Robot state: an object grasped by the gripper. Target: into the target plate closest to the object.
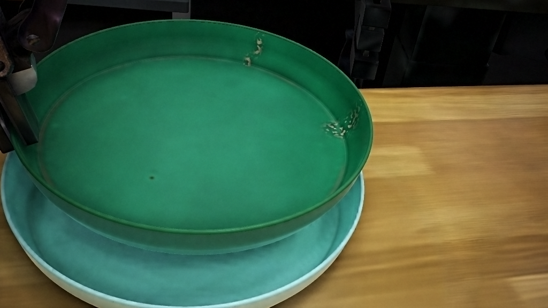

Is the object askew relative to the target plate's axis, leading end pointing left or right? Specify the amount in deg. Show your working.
Leading end at (197, 137)
20 mm back along its center line: (197, 107)
If it were straight, that would be at (198, 108)
The difference has a component of 0.1 px left
At about 1.93 px/mm, that's 0.1 / 1.93 = 0.1 mm
Its upper end leans asin(0.1 / 20) = 0° that way
Answer: 0°

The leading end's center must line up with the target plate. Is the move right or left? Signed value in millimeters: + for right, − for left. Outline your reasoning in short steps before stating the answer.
Leading end at (197, 137), target plate at (190, 161)
Gap along the axis ≈ 2.2 mm
Pushed straight in, it lands at (196, 141)
Its miss has a component of 5.7 px right
Scale that way ≈ 1.89 px/mm
Offset = 5.7 / 1.89 = 3.0 mm
Answer: -3.0

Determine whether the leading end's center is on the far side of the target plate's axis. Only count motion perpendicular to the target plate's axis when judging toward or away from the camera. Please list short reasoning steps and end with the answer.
Leading end at (197, 137), target plate at (190, 161)
Gap along the axis ≈ 2.2 mm
Pushed straight in, it lands at (196, 141)
Its miss has a component of 20.3 px to the far side
Scale that way ≈ 1.21 px/mm
Offset = 20.3 / 1.21 = 16.8 mm
Answer: Yes

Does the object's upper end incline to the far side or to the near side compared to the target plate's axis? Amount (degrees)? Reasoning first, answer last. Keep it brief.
If it were straight, the object would be seen about 51° from end-on
It's seen about 52° from end-on
Its upper end leans 52 - 51 = 1° to the far side, so its leading end points to the near side
Answer: 1° to the far side
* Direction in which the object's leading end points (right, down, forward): [-0.11, 0.77, 0.63]
